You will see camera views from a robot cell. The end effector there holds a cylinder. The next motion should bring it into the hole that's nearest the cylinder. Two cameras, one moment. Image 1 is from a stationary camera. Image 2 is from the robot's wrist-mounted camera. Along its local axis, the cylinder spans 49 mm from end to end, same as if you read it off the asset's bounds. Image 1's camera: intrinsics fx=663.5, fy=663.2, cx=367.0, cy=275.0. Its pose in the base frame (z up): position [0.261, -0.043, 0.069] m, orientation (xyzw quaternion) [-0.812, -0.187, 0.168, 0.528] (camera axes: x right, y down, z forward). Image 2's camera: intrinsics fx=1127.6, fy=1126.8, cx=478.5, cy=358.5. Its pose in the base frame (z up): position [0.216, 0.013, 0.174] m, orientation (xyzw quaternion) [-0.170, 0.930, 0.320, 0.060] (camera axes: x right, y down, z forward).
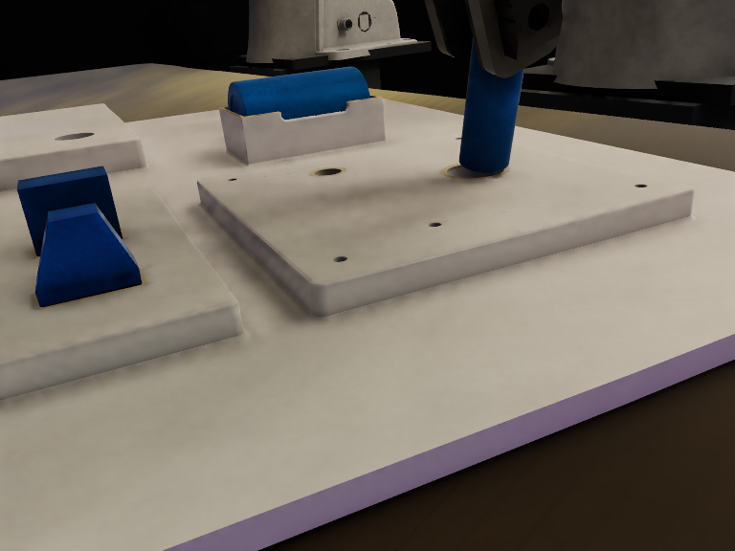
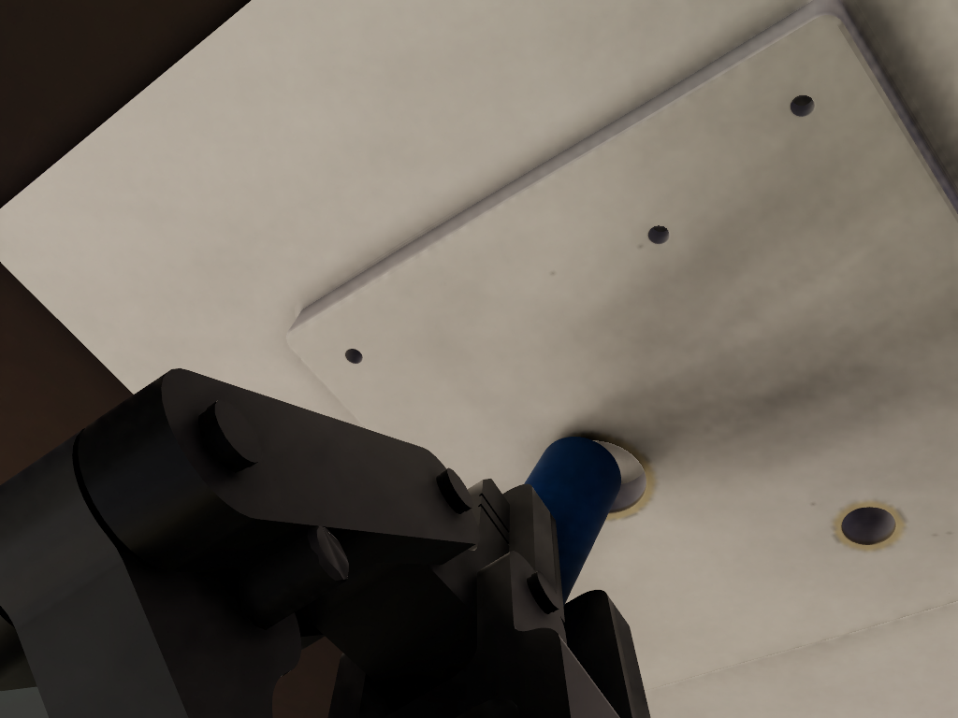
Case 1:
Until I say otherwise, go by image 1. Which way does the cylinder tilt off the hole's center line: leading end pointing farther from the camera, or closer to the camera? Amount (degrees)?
9° farther
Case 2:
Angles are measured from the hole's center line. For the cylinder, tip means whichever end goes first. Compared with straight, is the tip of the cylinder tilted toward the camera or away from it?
The tip is tilted 9° away from the camera.
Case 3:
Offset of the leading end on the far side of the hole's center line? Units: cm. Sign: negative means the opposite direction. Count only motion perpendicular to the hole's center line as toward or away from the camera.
-0.34
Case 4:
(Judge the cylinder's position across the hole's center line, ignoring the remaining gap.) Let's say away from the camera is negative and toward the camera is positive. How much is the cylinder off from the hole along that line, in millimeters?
+3.4 mm
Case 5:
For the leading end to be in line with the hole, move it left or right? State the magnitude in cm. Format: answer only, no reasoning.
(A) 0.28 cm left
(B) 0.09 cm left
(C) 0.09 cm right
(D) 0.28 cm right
A
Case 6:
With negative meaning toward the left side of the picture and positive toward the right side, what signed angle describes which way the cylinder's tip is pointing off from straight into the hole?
-7°
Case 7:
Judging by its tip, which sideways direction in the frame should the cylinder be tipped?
Right
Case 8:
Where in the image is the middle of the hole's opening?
x=474, y=170
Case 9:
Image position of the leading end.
x=483, y=163
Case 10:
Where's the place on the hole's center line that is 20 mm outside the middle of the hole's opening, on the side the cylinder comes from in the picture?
x=473, y=106
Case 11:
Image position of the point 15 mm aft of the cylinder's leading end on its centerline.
x=489, y=117
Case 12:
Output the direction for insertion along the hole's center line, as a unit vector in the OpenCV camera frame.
[0.08, 0.92, 0.39]
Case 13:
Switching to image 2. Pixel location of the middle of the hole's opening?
x=597, y=478
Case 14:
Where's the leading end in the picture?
x=580, y=472
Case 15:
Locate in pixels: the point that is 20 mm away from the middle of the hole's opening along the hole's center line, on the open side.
x=582, y=554
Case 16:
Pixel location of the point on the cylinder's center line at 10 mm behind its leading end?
x=565, y=501
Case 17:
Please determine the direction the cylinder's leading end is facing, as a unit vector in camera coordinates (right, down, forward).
[0.35, -0.42, 0.84]
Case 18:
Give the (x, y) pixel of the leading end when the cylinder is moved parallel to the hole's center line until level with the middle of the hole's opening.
x=583, y=463
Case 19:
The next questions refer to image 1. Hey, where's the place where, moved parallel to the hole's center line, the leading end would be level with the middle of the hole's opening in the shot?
x=483, y=172
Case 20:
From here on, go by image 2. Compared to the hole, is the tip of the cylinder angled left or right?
Right.
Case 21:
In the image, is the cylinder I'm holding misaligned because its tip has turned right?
Yes
